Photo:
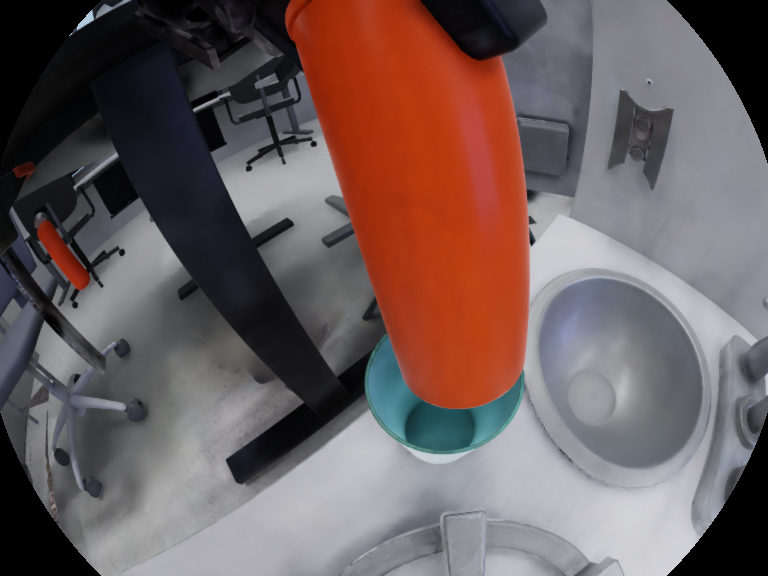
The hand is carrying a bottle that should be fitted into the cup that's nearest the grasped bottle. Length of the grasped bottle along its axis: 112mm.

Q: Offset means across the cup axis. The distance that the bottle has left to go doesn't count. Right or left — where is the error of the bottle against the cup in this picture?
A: Right
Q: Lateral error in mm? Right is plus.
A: 4.4 mm
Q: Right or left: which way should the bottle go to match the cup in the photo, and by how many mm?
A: Left, 4.4 mm
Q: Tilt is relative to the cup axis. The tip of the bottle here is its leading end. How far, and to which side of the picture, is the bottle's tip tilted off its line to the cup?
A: 10° to the right
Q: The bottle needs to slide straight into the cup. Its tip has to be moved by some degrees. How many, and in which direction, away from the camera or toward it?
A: 12 degrees, away from the camera.
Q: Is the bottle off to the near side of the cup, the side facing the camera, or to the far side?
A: far
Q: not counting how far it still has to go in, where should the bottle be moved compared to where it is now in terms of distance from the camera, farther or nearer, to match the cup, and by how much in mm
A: nearer, 2.1 mm
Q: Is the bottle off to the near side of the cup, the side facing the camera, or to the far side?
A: far
